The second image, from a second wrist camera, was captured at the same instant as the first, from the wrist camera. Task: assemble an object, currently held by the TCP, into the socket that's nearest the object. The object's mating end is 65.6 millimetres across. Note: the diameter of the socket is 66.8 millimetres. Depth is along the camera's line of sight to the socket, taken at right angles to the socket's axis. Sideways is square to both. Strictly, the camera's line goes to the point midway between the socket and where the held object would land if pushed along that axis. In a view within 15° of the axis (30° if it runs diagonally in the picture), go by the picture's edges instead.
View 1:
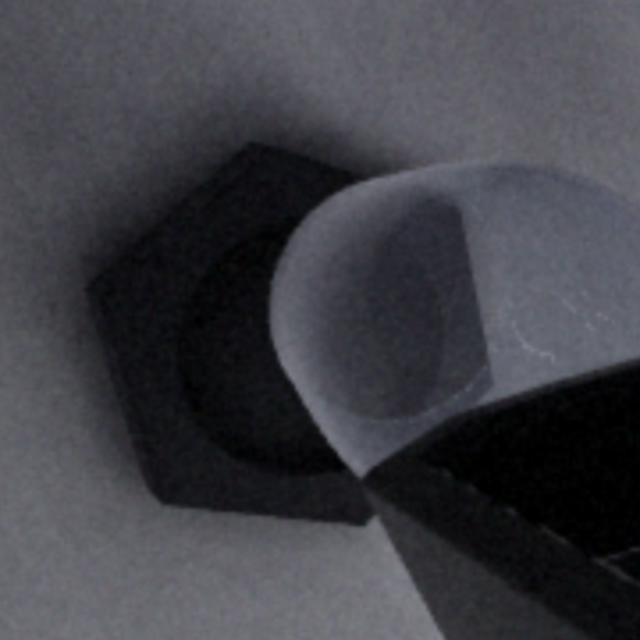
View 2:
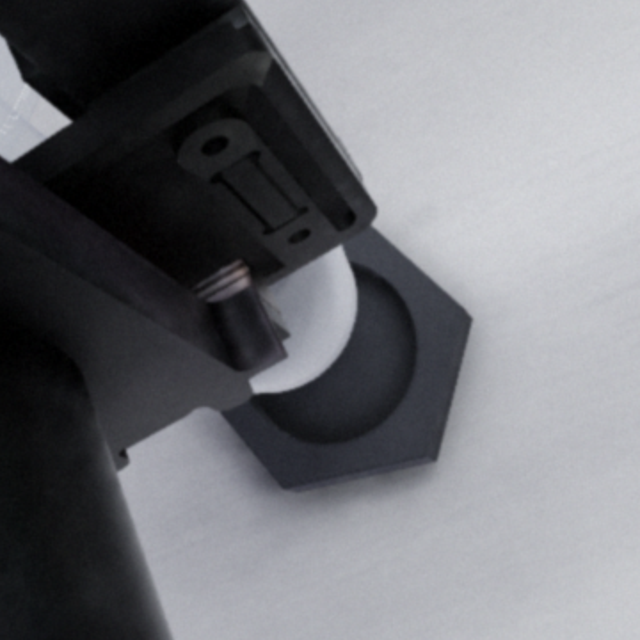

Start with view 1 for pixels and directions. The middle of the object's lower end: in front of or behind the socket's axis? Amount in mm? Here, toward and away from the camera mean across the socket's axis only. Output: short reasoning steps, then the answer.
View 1: leading end at (398, 303), socket at (321, 347)
View 2: leading end at (271, 304), socket at (322, 348)
Let g be the gap along the axis, d the offset away from view 1's camera, and s the offset downward in view 1
s ≈ -18.0 mm
In view 1 it looks 10.1 mm out along the axis: 0.4 g + 0.91 d + 0.07 s = 10.1
In view 2 it looks -3.6 mm across the axis (down is positive): -1.0 d - 0.09 s = -3.6
Solving: g = 16.5 mm, d = 5.2 mm
So: 5.2 mm behind
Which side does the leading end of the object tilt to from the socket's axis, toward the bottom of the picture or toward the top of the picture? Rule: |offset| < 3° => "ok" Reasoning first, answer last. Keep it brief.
Leading end at (398, 303)
50 mm back along its center line: (497, 344)
If it were straight, that would be at (498, 342)
The difference has a component of 2.0 px toward the bottom of the picture
At about 4.74 px/mm, that's 2.0 / 4.74 = 0.4 mm
Its rear end leans asin(0.4 / 50) = 0° that way
So: ok
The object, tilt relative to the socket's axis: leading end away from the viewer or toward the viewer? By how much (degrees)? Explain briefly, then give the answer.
Leading end at (398, 303)
50 mm back along its center line: (497, 344)
If it were straight, that would be at (498, 342)
The difference has a component of 0.4 px toward the viewer
At about 4.11 px/mm, that's 0.4 / 4.11 = 0.1 mm
Its rear end leans asin(0.1 / 50) = 0° that way
So: 0°
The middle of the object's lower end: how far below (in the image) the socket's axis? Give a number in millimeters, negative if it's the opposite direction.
-18.0
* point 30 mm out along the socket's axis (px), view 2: (294, 330)
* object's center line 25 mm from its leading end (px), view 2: (245, 287)
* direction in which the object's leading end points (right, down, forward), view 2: [0.46, 0.33, 0.82]
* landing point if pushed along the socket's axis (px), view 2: (287, 314)
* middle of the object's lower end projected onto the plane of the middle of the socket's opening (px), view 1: (371, 292)
